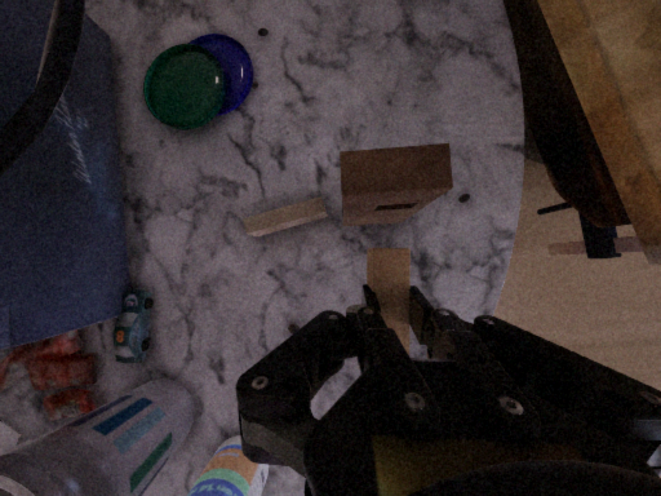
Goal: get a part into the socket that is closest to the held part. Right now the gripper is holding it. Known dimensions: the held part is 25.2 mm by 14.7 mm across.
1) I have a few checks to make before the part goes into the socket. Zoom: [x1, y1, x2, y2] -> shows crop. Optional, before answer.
[280, 140, 480, 340]
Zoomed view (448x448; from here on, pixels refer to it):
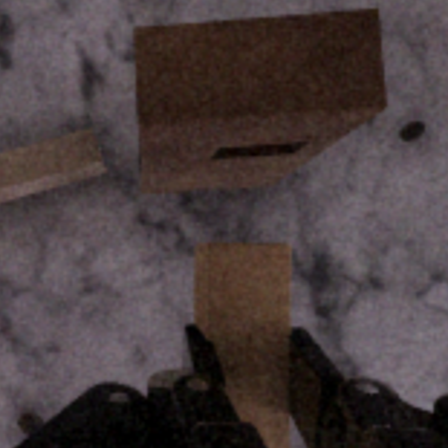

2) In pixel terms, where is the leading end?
(241, 243)

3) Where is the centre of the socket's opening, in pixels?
(257, 151)

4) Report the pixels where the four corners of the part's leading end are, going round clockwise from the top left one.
(194, 243), (209, 242), (291, 244), (270, 245)

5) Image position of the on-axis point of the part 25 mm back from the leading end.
(240, 326)

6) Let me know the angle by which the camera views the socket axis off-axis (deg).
77.9

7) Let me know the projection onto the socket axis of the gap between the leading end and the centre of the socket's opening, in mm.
28.0

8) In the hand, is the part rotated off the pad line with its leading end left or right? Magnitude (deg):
0.0°

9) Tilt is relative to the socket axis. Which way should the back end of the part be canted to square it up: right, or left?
It should be canted right.

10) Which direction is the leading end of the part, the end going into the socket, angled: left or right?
right

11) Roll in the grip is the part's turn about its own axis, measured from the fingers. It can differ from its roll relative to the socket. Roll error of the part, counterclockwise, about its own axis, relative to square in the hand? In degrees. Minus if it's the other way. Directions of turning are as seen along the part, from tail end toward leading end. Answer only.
-9.9

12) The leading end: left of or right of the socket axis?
Left

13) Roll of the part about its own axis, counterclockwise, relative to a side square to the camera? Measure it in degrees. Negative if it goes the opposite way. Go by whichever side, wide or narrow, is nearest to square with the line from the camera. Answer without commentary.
-21.4
